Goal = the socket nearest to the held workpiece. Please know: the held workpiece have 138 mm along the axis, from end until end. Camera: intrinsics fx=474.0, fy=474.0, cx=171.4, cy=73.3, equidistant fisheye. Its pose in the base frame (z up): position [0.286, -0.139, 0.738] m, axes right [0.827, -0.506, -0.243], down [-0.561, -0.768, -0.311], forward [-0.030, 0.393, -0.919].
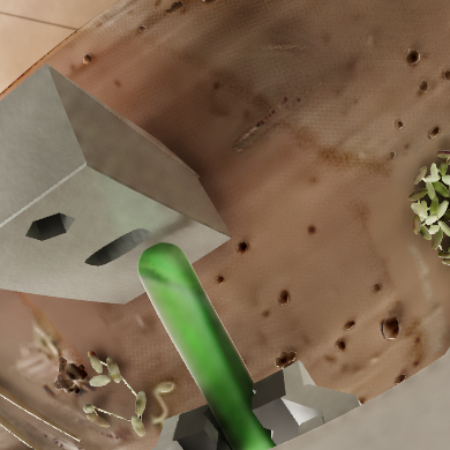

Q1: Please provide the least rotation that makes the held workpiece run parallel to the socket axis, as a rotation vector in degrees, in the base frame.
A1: [-8, 1, 3]
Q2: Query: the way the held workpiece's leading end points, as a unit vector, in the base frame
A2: [0.05, 0.99, -0.11]
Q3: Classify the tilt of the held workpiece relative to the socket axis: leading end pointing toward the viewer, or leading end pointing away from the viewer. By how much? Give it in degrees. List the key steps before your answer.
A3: If it were straight, the held workpiece would be seen about 70° from end-on
It's seen about 78° from end-on
Its rear end leans 78 - 70 = 8° away from the viewer, so its leading end points toward the viewer
Answer: toward, 8 deg
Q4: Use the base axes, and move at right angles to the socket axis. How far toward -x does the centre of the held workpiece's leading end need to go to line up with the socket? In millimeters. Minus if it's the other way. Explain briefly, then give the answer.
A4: Move to the right ≈ -9.5 mm, along [0.95, -0.08, -0.30]
Move away from the viewer ≈ -2.3 mm, along [-0.31, -0.23, -0.92]
x: -9.5 × 0.95 + -2.3 × -0.31 = -8.3 mm
Answer: 8.3
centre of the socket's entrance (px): x=118, y=248
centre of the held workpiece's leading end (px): x=153, y=246
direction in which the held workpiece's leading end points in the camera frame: [-0.43, -0.76, 0.49]
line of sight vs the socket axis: 68 deg
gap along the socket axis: 3.2 mm
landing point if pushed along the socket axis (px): x=148, y=237
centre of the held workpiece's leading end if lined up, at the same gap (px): x=122, y=257
